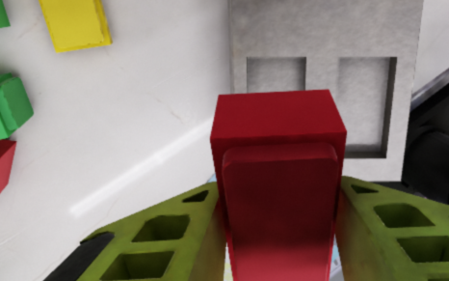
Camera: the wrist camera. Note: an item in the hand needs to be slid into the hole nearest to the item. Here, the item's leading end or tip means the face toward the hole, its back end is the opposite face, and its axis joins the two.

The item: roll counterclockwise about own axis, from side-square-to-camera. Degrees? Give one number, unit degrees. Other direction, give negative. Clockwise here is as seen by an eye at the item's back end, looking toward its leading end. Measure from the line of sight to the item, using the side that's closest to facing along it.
-2
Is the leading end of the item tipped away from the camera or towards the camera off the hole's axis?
Towards
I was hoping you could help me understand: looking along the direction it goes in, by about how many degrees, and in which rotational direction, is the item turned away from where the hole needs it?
2° counterclockwise
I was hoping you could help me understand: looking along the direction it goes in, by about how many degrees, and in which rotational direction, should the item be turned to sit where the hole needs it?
2° clockwise
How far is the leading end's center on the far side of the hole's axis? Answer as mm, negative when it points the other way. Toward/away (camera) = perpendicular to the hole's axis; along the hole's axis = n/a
-9.8
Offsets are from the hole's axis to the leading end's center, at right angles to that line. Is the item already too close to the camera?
Yes
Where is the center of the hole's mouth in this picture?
(276, 110)
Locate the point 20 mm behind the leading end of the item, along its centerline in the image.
(280, 226)
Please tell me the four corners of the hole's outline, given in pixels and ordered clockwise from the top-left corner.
(246, 56), (306, 56), (303, 159), (248, 159)
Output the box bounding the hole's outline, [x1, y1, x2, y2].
[246, 56, 306, 159]
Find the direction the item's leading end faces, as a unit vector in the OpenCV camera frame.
[-0.05, -0.49, 0.87]
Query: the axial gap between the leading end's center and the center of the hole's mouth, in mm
88.0 mm
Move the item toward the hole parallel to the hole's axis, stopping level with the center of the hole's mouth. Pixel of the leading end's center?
(270, 95)
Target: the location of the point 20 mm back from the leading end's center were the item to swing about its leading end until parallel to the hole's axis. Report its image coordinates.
(278, 212)
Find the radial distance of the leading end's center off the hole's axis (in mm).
10.1 mm
